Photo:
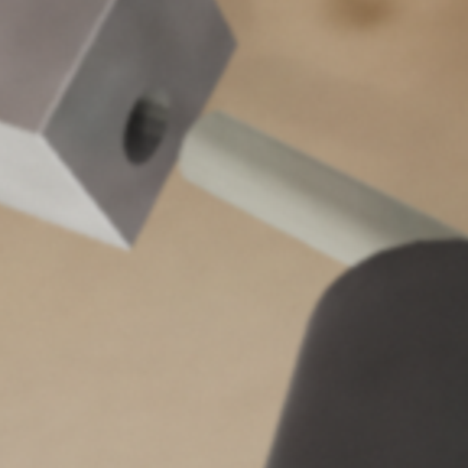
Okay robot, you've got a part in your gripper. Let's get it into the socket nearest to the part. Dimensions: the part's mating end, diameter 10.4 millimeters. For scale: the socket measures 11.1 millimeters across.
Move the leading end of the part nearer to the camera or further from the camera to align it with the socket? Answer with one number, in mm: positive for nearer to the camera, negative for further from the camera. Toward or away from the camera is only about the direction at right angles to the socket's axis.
4.8
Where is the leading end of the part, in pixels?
(198, 142)
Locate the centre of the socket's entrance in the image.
(146, 125)
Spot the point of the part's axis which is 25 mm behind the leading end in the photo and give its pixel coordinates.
(350, 221)
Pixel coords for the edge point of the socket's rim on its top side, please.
(159, 86)
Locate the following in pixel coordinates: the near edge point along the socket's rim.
(127, 119)
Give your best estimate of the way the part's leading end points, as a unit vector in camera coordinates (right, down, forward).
[-0.79, -0.43, 0.43]
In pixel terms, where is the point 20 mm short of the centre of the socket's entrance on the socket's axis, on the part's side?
(274, 167)
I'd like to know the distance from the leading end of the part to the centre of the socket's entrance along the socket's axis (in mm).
5.8 mm
